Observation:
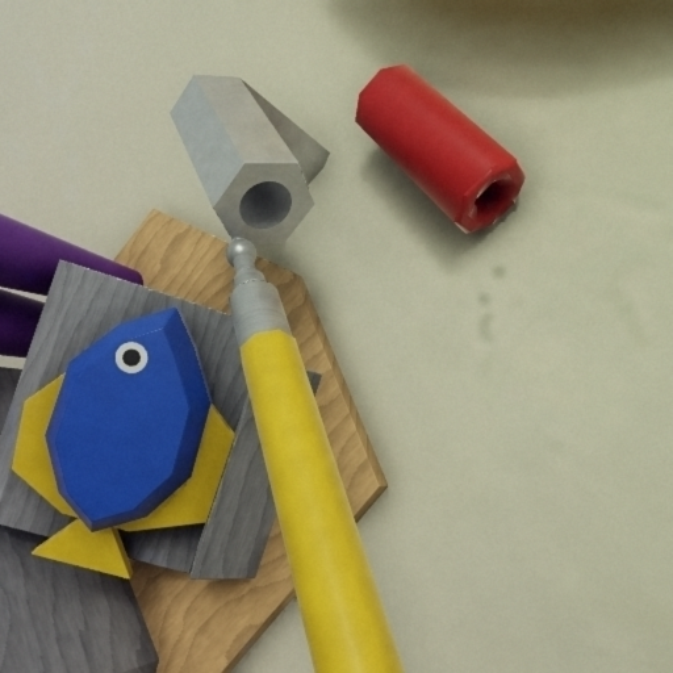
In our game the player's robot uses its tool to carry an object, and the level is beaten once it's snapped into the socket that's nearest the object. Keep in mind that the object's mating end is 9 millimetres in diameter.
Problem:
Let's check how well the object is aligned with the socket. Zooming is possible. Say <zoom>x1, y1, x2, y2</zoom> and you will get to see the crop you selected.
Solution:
<zoom>100, 170, 300, 370</zoom>
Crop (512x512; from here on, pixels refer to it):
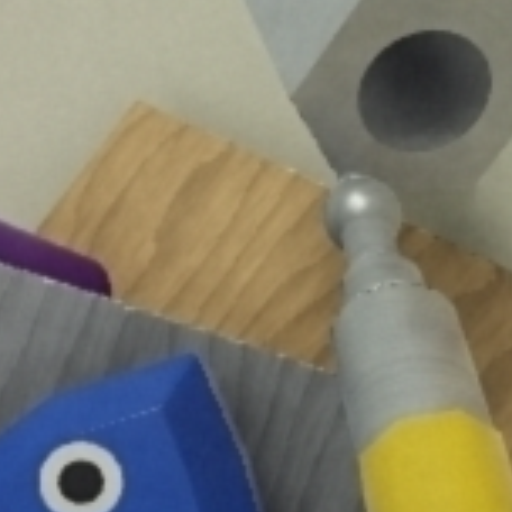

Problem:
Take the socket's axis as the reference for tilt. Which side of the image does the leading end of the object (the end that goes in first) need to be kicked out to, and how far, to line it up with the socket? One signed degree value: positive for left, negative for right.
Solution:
6°

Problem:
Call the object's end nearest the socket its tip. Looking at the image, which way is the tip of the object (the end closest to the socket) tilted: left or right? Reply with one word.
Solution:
right

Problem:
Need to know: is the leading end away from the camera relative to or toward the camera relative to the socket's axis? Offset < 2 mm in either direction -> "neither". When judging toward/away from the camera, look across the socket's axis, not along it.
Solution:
Away

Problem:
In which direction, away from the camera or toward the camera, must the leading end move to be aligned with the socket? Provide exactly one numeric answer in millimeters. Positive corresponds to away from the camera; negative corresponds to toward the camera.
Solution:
-3.9

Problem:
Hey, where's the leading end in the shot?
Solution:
(351,180)

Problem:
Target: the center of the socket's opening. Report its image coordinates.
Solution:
(425,92)

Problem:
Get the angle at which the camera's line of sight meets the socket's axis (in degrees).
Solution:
36

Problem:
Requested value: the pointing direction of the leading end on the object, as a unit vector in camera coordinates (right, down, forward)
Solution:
[-0.28, -0.71, 0.65]

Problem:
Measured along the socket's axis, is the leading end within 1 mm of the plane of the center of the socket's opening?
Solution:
Yes

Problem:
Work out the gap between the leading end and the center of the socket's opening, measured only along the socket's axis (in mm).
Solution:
0.3

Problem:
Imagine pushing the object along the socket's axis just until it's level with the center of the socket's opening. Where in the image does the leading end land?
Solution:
(350,177)
